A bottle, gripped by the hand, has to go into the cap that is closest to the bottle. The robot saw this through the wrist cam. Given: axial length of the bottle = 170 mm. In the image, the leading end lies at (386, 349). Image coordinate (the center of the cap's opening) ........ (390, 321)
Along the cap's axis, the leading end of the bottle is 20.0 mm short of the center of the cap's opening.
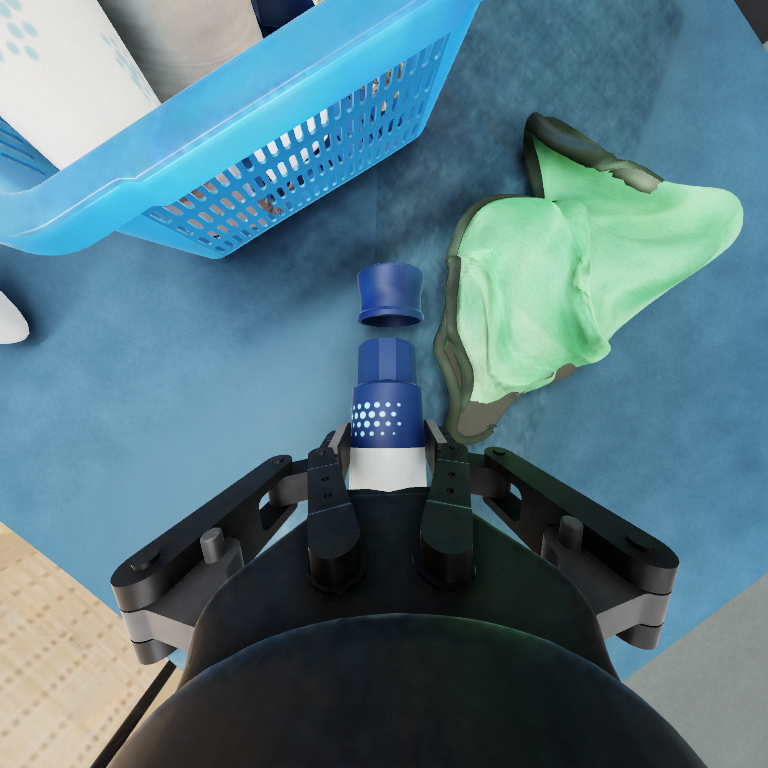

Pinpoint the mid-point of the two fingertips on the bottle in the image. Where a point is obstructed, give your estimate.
(387, 437)
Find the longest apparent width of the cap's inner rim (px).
60
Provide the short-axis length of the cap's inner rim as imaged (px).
12
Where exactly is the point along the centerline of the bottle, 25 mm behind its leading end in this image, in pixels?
(386, 382)
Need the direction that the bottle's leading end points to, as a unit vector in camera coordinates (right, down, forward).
[0.00, -0.97, 0.24]
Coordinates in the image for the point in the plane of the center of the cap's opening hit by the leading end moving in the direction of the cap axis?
(386, 321)
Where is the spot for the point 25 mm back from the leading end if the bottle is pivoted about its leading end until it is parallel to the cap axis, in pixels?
(386, 383)
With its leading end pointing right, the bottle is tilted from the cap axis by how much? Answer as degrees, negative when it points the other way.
0
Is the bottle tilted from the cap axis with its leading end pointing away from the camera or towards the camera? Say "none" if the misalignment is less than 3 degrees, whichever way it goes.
away
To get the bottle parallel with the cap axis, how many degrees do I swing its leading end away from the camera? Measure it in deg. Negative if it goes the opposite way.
-18
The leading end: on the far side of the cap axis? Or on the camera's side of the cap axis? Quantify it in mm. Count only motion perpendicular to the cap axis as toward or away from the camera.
Can't tell exactly from this view: probably between 13.0 mm to the camera's side and 3.0 mm to the far side. I'd look again from closer, or from another side.
